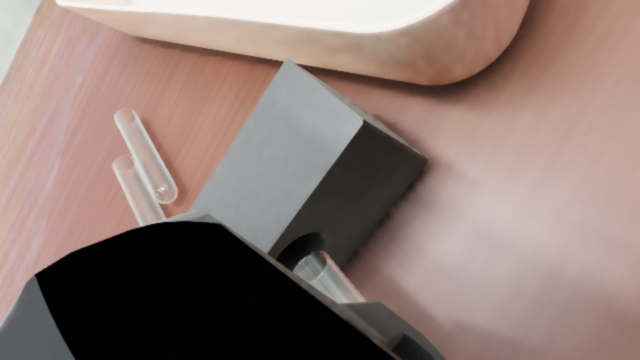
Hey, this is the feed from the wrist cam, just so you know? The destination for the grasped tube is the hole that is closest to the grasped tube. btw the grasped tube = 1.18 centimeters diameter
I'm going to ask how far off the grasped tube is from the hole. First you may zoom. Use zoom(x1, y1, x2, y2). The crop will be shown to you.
zoom(240, 200, 360, 320)
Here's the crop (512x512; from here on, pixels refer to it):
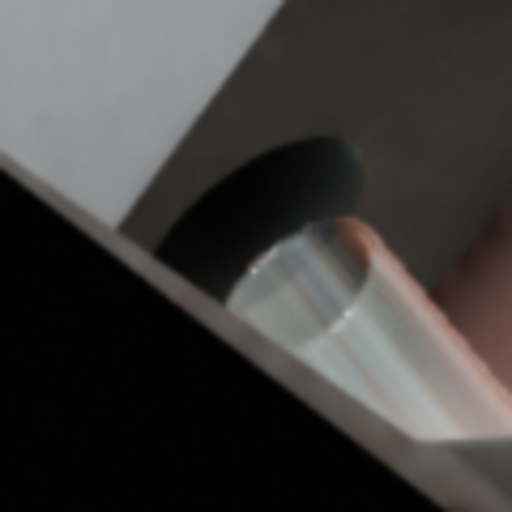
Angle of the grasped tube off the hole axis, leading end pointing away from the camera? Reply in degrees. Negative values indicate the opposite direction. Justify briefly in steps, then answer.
If it were straight, the grasped tube would be seen about 65° from end-on
It's seen about 56° from end-on
Its rear end leans 65 - 56 = 9° towards the camera, so its leading end points away from the camera
Answer: 9
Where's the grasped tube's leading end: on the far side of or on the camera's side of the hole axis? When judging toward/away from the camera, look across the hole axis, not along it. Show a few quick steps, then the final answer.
Leading end at [300, 288], hole at [256, 235]
Gap along the axis ≈ 2.2 mm
Pushed straight in, it lands at [281, 264]
Its miss has a component of 38.7 px away from the camera
Scale that way ≈ 7.08 px/mm
Offset = 38.7 / 7.08 = 5.5 mm
Answer: far side
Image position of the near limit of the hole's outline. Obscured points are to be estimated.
[216, 182]
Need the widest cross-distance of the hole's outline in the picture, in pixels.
268 px
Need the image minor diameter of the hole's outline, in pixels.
122 px
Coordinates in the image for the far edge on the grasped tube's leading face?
[329, 328]
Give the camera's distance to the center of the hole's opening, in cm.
10.1 cm
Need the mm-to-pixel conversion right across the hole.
16.2
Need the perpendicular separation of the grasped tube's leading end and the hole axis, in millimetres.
5.5 mm
